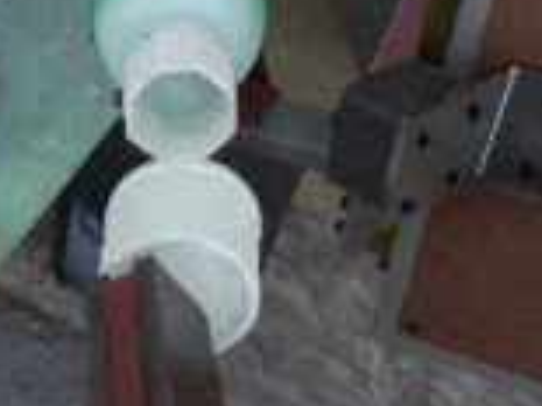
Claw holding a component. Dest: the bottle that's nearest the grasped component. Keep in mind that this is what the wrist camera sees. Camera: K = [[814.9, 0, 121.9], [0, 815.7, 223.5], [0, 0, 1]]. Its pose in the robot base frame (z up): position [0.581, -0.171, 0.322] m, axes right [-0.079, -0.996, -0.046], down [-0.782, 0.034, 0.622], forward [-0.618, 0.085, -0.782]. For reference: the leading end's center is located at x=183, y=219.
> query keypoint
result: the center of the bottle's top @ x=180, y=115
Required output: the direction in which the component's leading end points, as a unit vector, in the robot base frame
[-0.07, -0.05, -1.00]

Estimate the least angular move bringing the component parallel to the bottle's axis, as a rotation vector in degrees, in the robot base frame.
[3, -4, 0]

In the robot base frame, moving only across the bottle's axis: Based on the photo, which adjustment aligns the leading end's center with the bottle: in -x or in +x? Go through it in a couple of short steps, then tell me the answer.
Move right ≈ -0.2 mm, along [-0.02, -1.00, 0.00]
Move away from the camera ≈ -11.1 mm, along [-1.00, 0.02, 0.00]
x: -0.2 × -0.02 + -11.1 × -1.0 = 11.1 mm
Answer: +x

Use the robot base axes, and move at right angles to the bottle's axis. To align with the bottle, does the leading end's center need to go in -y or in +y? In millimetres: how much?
0.0 mm

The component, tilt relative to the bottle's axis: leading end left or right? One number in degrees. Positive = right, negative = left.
3

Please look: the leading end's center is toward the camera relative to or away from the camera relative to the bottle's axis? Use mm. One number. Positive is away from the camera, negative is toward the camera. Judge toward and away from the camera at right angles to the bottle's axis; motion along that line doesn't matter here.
11.1

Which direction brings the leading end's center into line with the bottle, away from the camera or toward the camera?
toward

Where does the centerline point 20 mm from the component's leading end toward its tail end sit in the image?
x=178, y=280

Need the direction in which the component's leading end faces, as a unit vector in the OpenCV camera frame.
[0.10, -0.57, 0.82]

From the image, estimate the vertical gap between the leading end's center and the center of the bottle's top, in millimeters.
22.5 mm

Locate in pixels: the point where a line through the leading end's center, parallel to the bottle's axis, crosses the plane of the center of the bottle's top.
x=181, y=157
